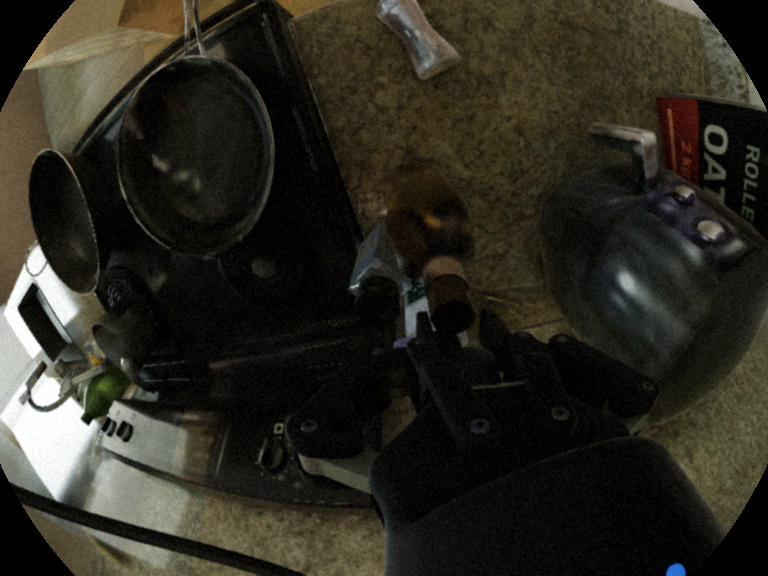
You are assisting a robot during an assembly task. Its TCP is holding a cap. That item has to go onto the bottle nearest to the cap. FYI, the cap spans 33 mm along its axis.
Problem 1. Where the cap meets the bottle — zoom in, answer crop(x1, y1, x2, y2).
crop(380, 250, 520, 390)
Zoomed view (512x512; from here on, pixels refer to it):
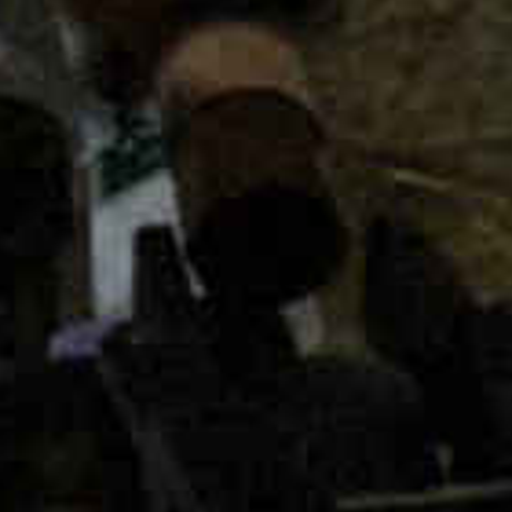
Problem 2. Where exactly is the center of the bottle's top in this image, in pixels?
(269,249)
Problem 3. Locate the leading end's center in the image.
(311,420)
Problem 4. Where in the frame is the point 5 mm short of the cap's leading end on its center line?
(317,449)
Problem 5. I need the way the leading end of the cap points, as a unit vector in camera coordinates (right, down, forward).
[0.02, -0.60, 0.80]
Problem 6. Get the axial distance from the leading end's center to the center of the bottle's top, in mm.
26 mm
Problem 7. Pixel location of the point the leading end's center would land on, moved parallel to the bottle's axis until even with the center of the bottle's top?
(283,298)
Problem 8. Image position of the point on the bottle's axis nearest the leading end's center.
(297,371)
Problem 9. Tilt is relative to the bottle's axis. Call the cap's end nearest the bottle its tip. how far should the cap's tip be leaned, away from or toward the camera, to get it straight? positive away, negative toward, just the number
+4°
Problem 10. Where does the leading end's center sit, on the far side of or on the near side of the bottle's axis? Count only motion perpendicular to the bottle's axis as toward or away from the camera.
far side
